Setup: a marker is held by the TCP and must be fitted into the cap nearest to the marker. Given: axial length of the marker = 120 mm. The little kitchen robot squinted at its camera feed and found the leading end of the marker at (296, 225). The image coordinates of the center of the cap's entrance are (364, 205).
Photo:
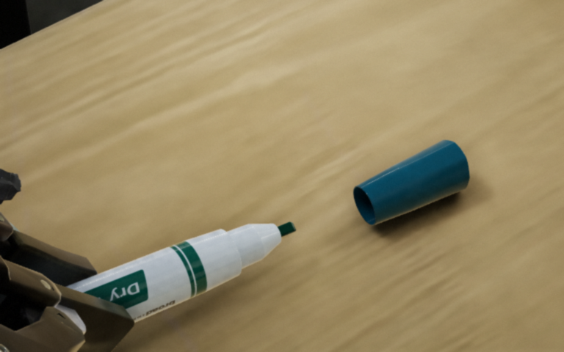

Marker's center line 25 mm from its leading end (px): (227, 253)
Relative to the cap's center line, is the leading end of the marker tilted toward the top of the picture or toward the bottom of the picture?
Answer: Down
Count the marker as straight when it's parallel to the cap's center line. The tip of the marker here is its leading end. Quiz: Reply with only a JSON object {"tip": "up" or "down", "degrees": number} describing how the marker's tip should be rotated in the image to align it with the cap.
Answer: {"tip": "up", "degrees": 2}
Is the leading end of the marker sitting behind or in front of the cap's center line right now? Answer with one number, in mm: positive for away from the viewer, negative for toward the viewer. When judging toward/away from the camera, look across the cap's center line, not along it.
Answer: -3
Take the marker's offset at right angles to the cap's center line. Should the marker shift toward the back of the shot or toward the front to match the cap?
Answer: Toward the back
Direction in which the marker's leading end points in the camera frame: [0.86, -0.34, 0.39]
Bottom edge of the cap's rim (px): (373, 224)
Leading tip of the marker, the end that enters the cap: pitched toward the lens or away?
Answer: Away
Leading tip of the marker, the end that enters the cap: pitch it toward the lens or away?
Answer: Toward the lens
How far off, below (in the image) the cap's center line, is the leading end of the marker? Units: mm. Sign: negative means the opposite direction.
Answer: -3
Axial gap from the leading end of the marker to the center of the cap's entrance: 25 mm
